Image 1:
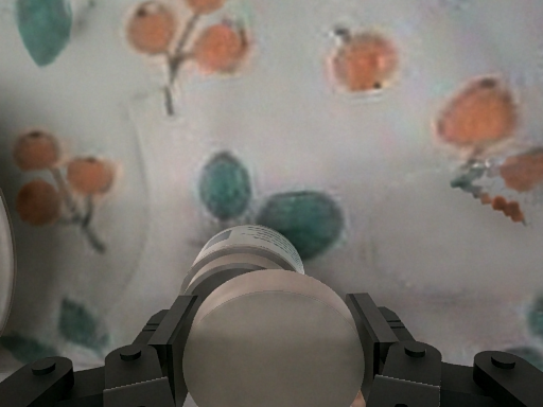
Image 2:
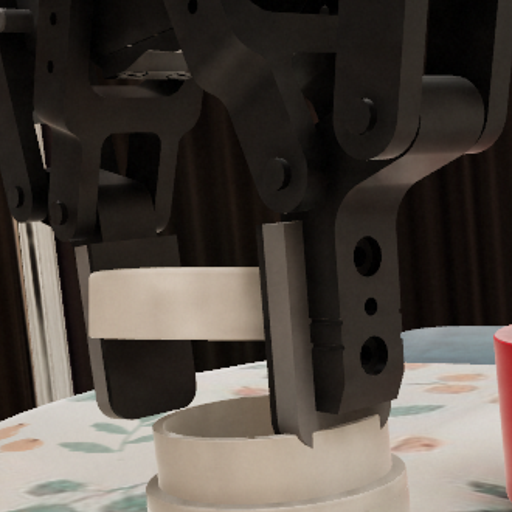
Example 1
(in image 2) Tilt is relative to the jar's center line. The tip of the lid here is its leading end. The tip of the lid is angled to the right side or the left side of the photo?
It is angled to the left side.
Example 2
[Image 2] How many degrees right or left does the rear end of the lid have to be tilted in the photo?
6° left.
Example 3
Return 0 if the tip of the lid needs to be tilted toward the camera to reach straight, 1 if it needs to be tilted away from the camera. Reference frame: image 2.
1
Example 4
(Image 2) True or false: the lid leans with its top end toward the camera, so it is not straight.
False
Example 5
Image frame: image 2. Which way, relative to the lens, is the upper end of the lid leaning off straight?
Away from the lens
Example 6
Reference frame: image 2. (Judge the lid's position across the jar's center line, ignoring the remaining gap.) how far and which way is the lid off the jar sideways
7.0 mm left
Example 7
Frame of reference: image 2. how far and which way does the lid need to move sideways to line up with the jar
7.0 mm right
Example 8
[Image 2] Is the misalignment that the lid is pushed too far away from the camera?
Yes
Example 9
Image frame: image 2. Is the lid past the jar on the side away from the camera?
Yes
